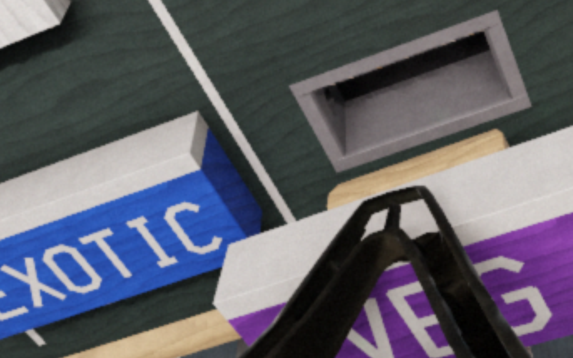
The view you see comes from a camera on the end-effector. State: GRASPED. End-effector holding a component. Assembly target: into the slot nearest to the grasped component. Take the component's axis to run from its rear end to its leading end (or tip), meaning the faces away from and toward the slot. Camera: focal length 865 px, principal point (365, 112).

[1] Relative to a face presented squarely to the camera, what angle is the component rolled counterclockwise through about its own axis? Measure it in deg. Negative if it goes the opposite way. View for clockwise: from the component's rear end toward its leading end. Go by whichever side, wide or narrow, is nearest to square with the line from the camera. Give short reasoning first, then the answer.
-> Across its leading end, its midline runs from (352, 208) to (512, 153)
Square to the camera, that would run from (342, 181) to (518, 182)
So it's rolled about 24° counterclockwise
=> 24
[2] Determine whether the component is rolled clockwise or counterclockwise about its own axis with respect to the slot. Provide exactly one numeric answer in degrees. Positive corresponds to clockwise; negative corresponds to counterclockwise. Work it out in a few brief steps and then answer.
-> Across its leading end, its midline runs from (352, 208) to (512, 153)
Matched to the slot, that would run from (348, 203) to (515, 159)
So it's rolled about 5° counterclockwise
=> -5
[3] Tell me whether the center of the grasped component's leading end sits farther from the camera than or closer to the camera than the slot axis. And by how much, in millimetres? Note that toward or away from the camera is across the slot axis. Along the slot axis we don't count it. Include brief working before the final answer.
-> Leading end at (429, 182), slot at (411, 96)
Gap along the axis ≈ 21.7 mm
Pushed straight in, it lands at (420, 123)
Its miss has a component of 27.9 px farther from the camera
Scale that way ≈ 3.46 px/mm
Offset = 27.9 / 3.46 = 8.1 mm
=> 8.1 mm farther
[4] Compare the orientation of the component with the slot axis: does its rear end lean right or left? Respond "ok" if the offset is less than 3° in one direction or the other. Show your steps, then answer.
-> Leading end at (429, 182)
30 mm back along its center line: (430, 284)
If it were straight, that would be at (445, 284)
The difference has a component of 15.7 px left
At about 5.29 px/mm, that's 15.7 / 5.29 = 3.0 mm
Its rear end leans asin(3.0 / 30) = 6° that way, so its leading end points right
=> Left
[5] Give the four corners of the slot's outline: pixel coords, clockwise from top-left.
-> (311, 92), (484, 30), (510, 99), (345, 156)
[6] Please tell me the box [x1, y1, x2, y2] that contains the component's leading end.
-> [335, 125, 526, 233]
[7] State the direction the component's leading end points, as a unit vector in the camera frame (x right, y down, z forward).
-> [0.06, -0.58, 0.81]
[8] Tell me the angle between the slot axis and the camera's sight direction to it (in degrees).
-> 35
